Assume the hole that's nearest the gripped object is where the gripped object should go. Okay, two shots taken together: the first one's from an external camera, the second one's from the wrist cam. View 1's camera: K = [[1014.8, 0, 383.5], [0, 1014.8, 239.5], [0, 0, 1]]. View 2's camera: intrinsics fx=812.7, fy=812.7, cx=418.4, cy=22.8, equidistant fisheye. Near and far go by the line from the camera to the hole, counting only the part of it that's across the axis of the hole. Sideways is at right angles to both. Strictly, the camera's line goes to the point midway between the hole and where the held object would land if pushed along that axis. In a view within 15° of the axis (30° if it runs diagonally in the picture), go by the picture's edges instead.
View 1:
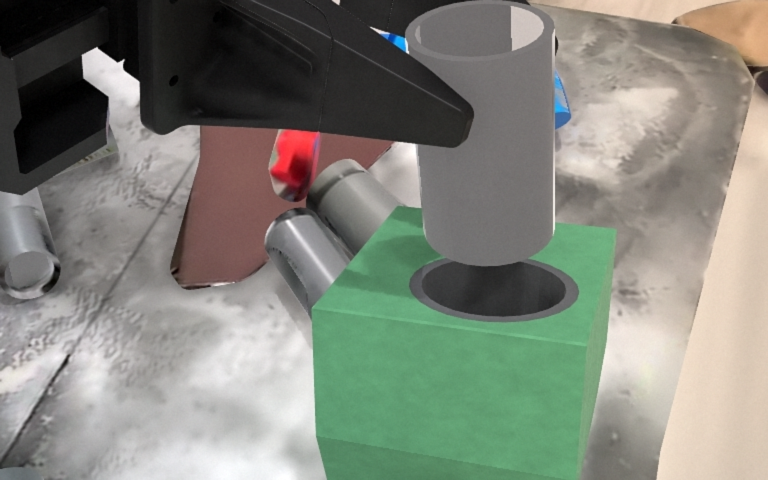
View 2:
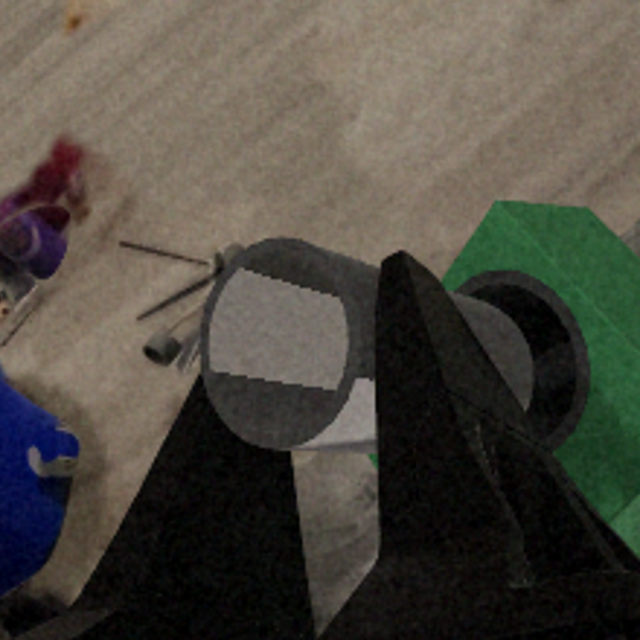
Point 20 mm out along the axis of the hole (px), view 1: (496, 217)
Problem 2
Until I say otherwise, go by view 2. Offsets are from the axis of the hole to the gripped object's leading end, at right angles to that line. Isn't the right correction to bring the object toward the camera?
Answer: No
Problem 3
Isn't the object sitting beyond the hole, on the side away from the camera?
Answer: No
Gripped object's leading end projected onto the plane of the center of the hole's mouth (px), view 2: (511, 368)
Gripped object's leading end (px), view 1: (488, 227)
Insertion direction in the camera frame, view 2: [0.70, 0.22, 0.68]
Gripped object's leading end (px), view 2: (460, 375)
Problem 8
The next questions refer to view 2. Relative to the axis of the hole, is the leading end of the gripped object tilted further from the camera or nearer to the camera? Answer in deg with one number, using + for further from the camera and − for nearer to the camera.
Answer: 13
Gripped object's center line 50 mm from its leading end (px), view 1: (480, 59)
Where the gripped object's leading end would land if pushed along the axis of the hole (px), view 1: (486, 286)
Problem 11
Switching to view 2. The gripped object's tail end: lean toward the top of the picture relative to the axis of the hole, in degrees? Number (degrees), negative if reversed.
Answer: 8
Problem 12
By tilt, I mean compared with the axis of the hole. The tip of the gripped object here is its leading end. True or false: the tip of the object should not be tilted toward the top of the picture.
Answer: False
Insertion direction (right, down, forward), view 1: [0.00, 0.92, 0.39]
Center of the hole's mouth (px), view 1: (493, 285)
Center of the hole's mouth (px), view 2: (505, 365)
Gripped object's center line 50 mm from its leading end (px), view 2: (305, 347)
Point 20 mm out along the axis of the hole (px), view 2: (444, 373)
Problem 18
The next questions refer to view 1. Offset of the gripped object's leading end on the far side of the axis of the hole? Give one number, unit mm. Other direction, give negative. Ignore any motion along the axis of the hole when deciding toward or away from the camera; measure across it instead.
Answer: -0.6
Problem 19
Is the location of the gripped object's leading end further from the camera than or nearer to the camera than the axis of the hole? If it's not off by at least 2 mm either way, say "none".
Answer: none
